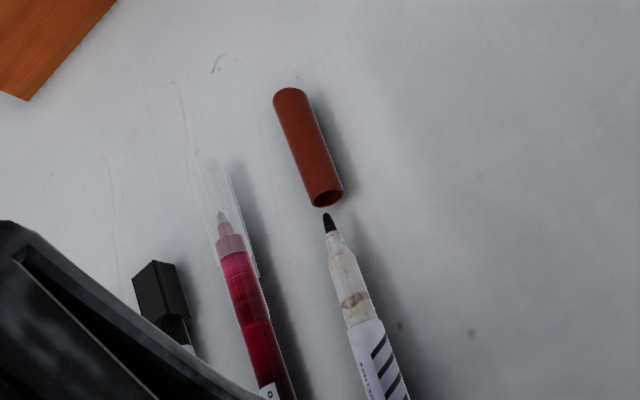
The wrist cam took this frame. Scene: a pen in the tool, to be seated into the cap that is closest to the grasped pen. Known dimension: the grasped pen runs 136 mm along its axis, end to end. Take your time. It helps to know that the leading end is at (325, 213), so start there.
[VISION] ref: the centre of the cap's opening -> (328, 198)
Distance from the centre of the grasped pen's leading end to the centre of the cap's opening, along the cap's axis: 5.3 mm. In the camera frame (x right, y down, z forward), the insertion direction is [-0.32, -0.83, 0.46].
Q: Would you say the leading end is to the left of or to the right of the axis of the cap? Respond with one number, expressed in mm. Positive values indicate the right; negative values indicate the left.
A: -2
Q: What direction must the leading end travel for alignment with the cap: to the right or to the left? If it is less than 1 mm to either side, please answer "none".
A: right
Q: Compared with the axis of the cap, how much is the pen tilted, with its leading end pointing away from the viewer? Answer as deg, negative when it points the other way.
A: 0
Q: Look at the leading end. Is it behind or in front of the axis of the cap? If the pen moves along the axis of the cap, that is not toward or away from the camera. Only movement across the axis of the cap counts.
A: in front
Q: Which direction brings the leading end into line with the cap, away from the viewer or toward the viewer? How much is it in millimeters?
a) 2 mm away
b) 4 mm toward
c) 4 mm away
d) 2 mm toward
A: a
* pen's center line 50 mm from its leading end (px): (380, 374)
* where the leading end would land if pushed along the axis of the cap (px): (319, 199)
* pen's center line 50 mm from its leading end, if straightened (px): (386, 373)
